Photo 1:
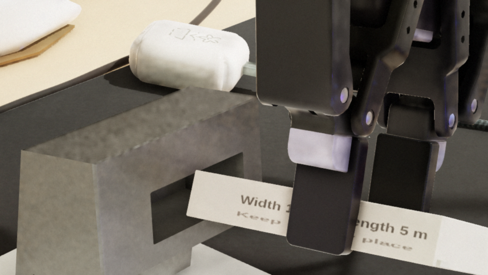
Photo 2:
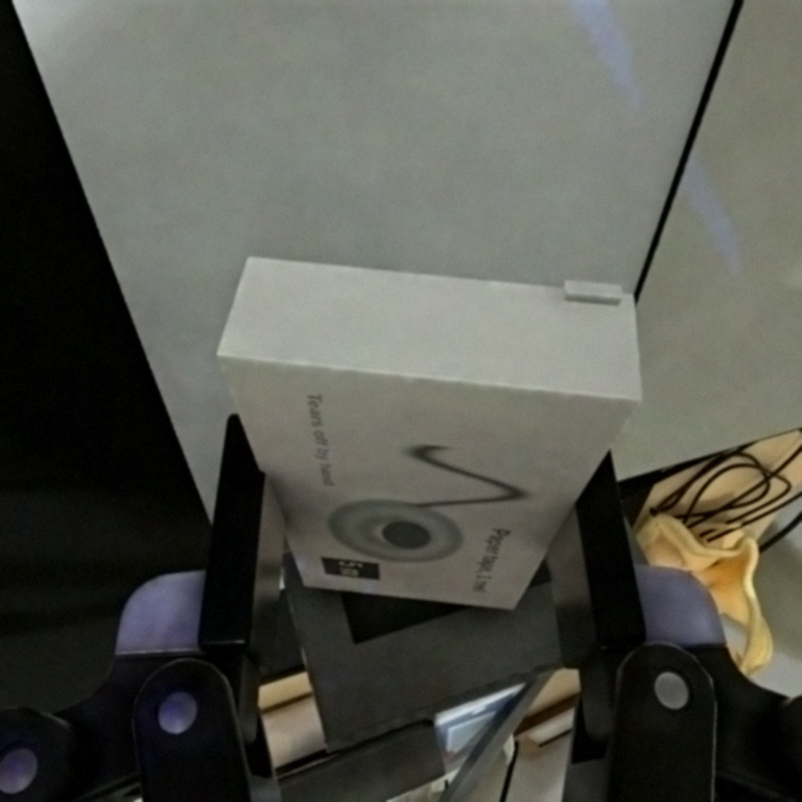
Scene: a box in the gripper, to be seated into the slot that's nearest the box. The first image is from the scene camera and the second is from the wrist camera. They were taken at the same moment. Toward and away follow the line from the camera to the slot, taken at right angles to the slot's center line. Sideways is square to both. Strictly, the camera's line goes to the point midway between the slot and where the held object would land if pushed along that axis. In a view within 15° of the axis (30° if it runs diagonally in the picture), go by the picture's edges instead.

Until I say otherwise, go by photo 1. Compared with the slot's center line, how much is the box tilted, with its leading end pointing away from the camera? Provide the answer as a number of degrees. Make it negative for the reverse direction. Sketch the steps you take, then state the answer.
Leading end at (228,200)
50 mm back along its center line: (352,225)
If it were straight, that would be at (347,224)
The difference has a component of 5.2 px further from the camera
At about 1.57 px/mm, that's 5.2 / 1.57 = 3.3 mm
Its rear end leans asin(3.3 / 50) = 4° that way, so its leading end points nearer to the camera
So: -4
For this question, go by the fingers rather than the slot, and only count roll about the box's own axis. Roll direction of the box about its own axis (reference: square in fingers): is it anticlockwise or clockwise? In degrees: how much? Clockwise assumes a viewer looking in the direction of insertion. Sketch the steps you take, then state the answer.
Across its leading end, its midline runs from (223,222) to (232,178)
Square in the fingers, that would run from (225,223) to (231,178)
So it's rolled about 7° clockwise
So: 7° clockwise
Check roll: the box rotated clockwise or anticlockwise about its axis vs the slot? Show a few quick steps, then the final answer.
Across its leading end, its midline runs from (223,222) to (232,178)
Matched to the slot, that would run from (228,221) to (227,179)
So it's rolled about 24° clockwise
So: Clockwise
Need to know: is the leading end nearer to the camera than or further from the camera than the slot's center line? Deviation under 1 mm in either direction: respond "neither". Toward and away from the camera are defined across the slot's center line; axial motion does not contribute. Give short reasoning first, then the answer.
Photo 1: leading end at (228,200), slot at (199,196)
Photo 2: leading end at (411,565), slot at (444,575)
Let g be the gap along the axis, d the offset away from photo 1's camera, and s the offset downward in photo 1
s ≈ -0.5 mm
In photo 1 it looks 10.1 mm out along the axis: 0.8 g + 0.6 d = 10.1
In photo 2 it looks -7.9 mm across the axis (right is positive): -0.93 d - 0.36 s = -7.9
Solving: g = 6.1 mm, d = 8.7 mm
So: Further
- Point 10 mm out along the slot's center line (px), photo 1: (222,201)
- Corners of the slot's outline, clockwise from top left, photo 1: (149,192), (242,151), (245,200), (153,244)
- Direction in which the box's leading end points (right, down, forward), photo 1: [-0.84, -0.14, 0.53]
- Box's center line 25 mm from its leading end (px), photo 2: (415,527)
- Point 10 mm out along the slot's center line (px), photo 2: (450,562)
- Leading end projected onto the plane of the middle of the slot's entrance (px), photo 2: (409,572)
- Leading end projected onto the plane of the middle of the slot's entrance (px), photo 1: (214,198)
